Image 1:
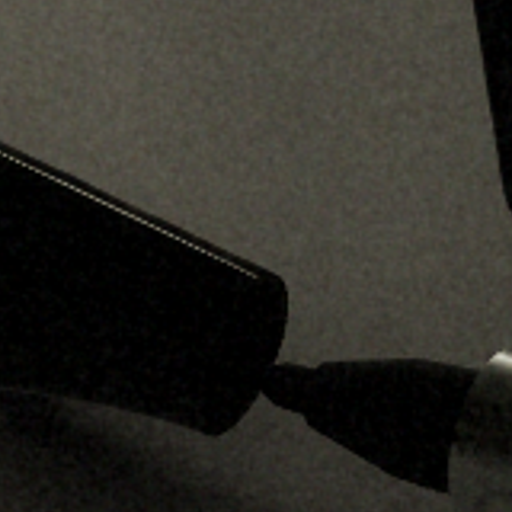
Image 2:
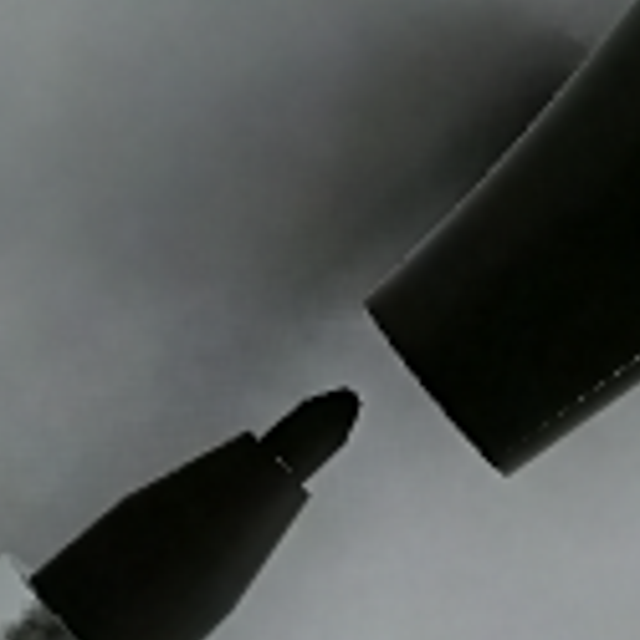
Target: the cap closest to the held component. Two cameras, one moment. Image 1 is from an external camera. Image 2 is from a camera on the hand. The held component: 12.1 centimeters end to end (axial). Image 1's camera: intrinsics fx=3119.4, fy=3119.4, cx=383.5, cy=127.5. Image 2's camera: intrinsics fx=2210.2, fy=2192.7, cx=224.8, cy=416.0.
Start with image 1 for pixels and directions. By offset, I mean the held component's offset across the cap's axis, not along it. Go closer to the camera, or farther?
Farther.
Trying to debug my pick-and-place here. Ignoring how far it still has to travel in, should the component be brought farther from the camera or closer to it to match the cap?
Farther
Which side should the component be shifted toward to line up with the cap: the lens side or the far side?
the far side
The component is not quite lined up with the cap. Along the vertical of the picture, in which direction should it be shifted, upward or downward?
Upward
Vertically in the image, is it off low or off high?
Low
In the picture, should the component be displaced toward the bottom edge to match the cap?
No
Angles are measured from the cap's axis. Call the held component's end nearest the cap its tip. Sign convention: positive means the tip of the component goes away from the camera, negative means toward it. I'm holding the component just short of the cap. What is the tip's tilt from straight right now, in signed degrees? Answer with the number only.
8.7
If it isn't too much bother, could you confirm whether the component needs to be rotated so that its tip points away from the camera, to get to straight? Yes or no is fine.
No
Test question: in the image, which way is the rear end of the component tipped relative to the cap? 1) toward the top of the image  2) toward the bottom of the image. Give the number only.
1
